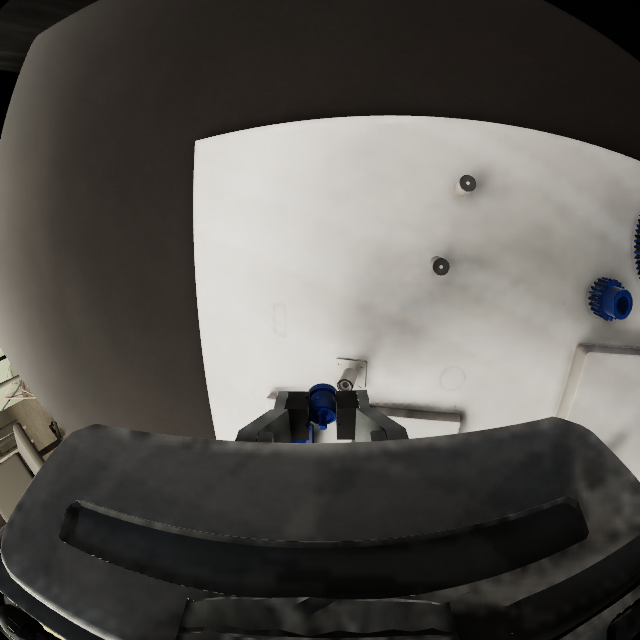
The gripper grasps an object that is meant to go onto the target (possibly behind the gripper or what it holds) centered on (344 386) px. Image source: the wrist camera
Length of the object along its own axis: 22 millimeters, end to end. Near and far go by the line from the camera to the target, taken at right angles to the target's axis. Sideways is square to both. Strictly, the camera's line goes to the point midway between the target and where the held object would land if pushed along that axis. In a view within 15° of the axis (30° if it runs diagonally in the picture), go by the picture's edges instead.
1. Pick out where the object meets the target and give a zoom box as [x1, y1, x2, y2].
[270, 350, 370, 450]
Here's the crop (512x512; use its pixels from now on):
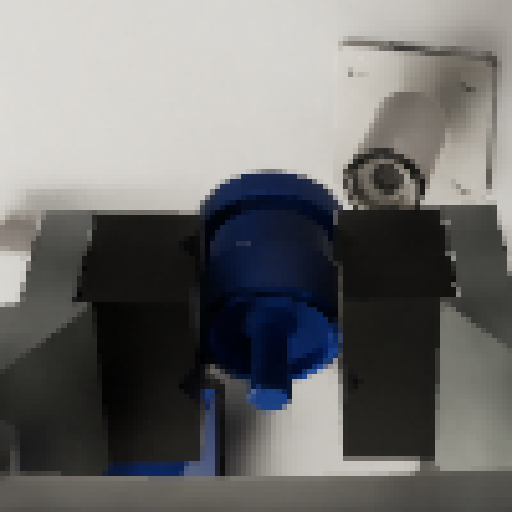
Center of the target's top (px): [383, 188]
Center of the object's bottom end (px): [271, 222]
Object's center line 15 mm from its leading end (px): [270, 339]
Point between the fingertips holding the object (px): [271, 263]
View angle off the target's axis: 29°
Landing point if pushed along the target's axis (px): [298, 174]
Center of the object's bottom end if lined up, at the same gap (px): [360, 238]
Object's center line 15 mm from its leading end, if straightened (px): [225, 301]

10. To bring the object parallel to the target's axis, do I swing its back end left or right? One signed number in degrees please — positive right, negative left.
-19

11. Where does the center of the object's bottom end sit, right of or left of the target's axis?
Left

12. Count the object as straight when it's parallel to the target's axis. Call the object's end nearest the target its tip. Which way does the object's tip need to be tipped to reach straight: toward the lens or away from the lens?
Away from the lens, by 9°.

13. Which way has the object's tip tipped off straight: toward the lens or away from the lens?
Toward the lens, by 9°.
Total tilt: 21°
